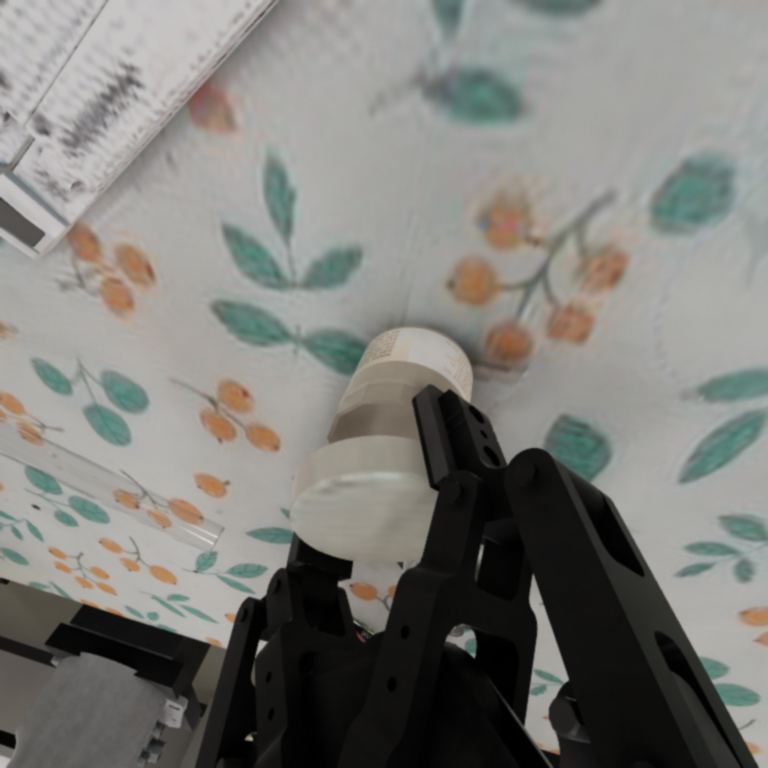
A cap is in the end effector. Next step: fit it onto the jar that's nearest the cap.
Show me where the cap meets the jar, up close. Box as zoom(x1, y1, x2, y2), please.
zoom(280, 340, 580, 640)
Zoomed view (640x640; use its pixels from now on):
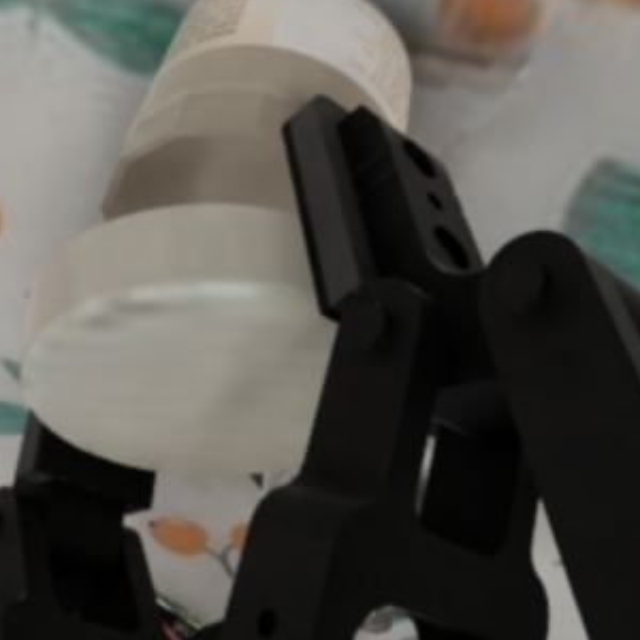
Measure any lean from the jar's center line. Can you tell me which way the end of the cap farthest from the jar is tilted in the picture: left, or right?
Right
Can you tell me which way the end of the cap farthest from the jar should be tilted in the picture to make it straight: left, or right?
Left
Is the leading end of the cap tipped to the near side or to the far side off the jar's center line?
near side
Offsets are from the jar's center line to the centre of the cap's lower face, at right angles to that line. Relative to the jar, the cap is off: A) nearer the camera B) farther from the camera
A
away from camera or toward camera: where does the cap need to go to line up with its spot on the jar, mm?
away from camera, 1.9 mm
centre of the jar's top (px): [240, 239]
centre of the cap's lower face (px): [213, 317]
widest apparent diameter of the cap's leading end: 367 px
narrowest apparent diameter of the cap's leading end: 201 px
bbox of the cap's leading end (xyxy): [30, 202, 397, 404]
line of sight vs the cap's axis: 58°
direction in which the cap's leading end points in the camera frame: [0.00, -0.70, 0.71]
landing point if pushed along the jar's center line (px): [239, 231]
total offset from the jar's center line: 2.0 mm
